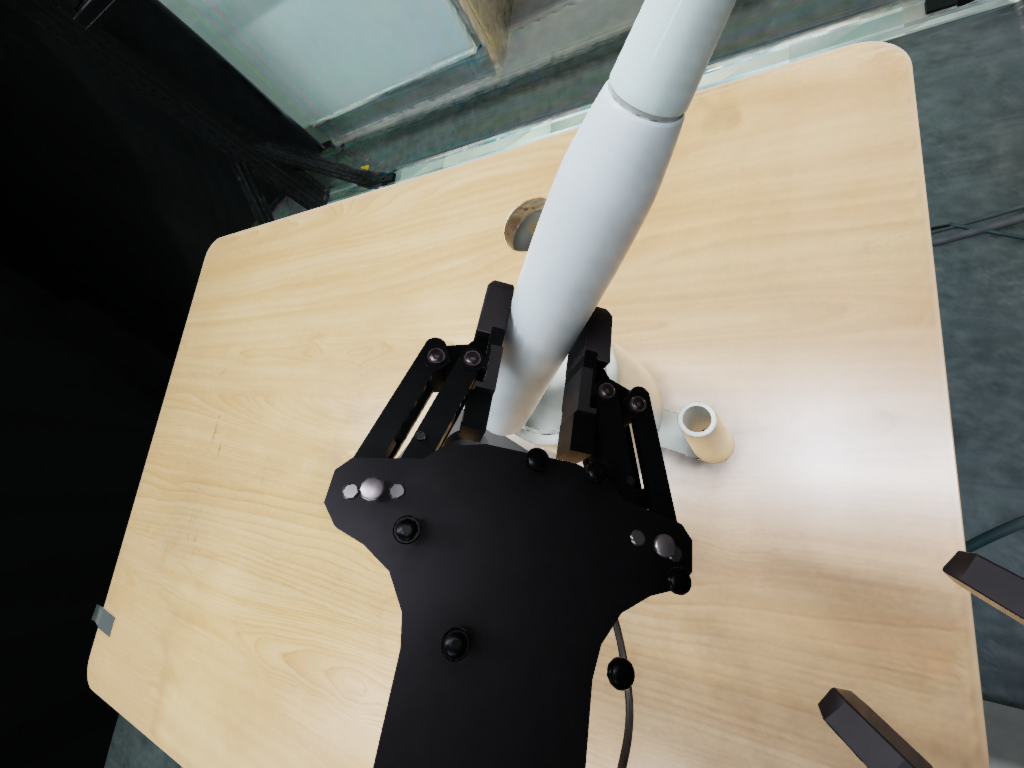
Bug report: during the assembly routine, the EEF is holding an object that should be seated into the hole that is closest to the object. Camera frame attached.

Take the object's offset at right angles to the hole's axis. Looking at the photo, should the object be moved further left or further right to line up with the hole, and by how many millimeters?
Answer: Further left, 9.4 mm
